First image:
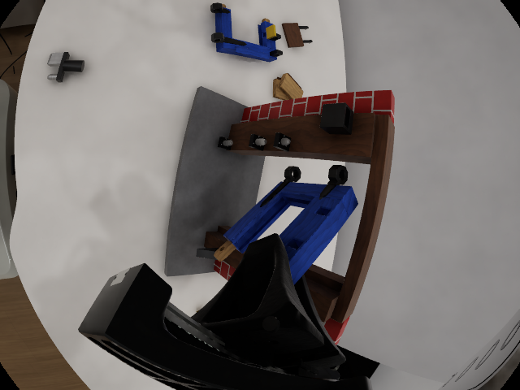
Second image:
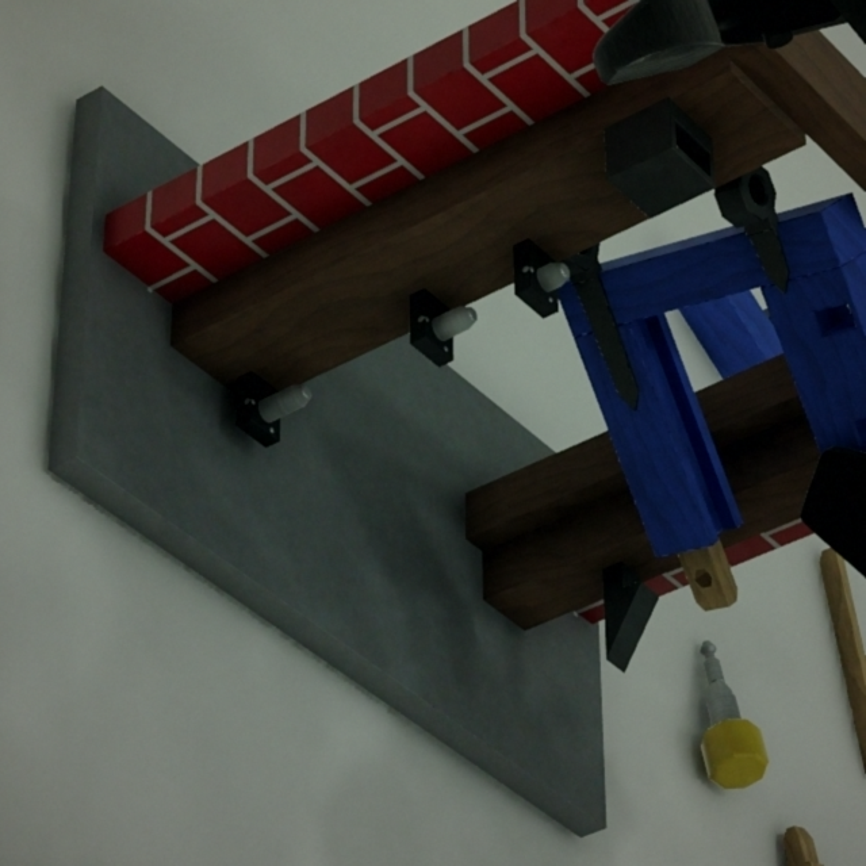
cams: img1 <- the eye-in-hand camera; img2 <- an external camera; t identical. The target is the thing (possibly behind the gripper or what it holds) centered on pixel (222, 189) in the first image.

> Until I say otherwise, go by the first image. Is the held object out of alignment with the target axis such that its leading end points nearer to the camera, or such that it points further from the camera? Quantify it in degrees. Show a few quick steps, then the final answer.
Leading end at (258,213)
50 mm back along its center line: (292,224)
If it were straight, that would be at (302,227)
The difference has a component of 8.9 px nearer to the camera
At about 0.75 px/mm, that's 8.9 / 0.75 = 11.9 mm
Its back end leans asin(11.9 / 50) = 14° that way, so its leading end points further from the camera
=> 14° further
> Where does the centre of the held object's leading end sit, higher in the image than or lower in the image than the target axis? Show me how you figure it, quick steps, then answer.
Leading end at (258,213), target at (222,189)
Gap along the axis ≈ 73.1 mm
Pushed straight on, it lands at (216,198)
Its miss has a component of 10.7 px toward the bottom of the picture
Scale that way ≈ 0.85 px/mm
Offset = 10.7 / 0.85 = 12.6 mm
=> lower
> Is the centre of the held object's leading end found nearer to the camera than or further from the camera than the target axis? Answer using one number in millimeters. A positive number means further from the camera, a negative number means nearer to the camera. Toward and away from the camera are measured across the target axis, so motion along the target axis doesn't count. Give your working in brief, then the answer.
The first image: leading end at (258,213), target at (222,189)
The second image: leading end at (621,412), target at (364,470)
Let g be the gap along the axis, d the offset away from the first image's camera, and s the offset downward in the first image
s ≈ 12.7 mm
In the first image it looks 36.2 mm out along the axis: 0.56 g + 0.83 d - 0.04 s = 36.2
In the second image it looks 65.1 mm out along the axis: 0.86 g + 0.39 d + 0.32 s = 65.1
Solving: g = 73.4 mm, d = -5.3 mm
=> -5.3
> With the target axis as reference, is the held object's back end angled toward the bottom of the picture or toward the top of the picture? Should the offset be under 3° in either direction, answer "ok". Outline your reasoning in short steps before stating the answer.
Leading end at (258,213)
50 mm back along its center line: (292,224)
If it were straight, that would be at (302,227)
The difference has a component of 1.2 px toward the top of the picture
At about 1.36 px/mm, that's 1.2 / 1.36 = 0.9 mm
Its back end leans asin(0.9 / 50) = 1° that way, so its leading end points toward the bottom of the picture
=> ok
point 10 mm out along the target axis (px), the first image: (227,190)
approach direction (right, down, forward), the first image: [-0.68, -0.17, 0.72]
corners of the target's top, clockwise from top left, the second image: (101,82), (595,481), (608,830), (74,456)
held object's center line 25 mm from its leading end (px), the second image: (699,392)
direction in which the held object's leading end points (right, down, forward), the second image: [-0.74, 0.19, 0.64]
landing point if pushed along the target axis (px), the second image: (392,513)
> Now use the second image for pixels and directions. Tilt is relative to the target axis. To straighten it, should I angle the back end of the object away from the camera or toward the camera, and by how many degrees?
Away from the camera, 11 degrees
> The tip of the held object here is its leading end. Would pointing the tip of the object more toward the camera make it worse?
No
